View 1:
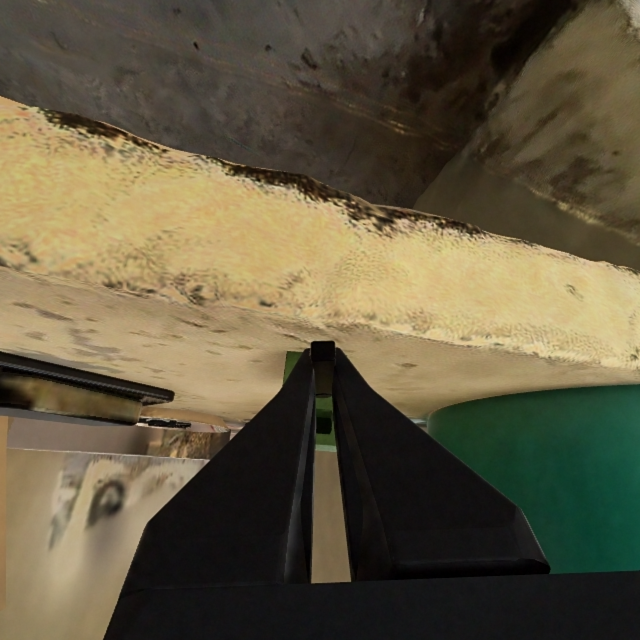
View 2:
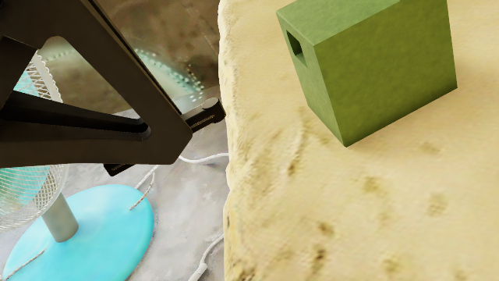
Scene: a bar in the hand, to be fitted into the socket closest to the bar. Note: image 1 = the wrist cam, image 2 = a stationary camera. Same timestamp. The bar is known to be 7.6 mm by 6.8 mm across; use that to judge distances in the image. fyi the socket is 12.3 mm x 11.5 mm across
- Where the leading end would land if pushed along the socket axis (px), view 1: (324, 404)
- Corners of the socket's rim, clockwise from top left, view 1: (308, 407), (333, 409), (331, 434), (305, 432)
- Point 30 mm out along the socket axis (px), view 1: (318, 410)
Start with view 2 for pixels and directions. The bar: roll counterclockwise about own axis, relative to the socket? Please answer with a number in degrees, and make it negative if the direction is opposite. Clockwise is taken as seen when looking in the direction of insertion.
6
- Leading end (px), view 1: (324, 390)
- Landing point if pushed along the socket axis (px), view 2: (300, 64)
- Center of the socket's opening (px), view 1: (319, 421)
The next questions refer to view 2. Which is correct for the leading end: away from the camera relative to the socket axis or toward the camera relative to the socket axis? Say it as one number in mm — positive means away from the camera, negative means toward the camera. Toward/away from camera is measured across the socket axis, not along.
6
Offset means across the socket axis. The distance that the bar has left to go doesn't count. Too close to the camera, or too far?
Too far.
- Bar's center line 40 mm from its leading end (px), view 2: (122, 158)
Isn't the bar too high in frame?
No
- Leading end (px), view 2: (222, 105)
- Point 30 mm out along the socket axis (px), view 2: (220, 87)
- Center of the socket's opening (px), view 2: (296, 48)
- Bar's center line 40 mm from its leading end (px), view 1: (323, 357)
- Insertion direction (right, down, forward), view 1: [0.01, 0.42, 0.91]
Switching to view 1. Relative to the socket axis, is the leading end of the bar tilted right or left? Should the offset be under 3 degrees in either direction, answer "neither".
neither
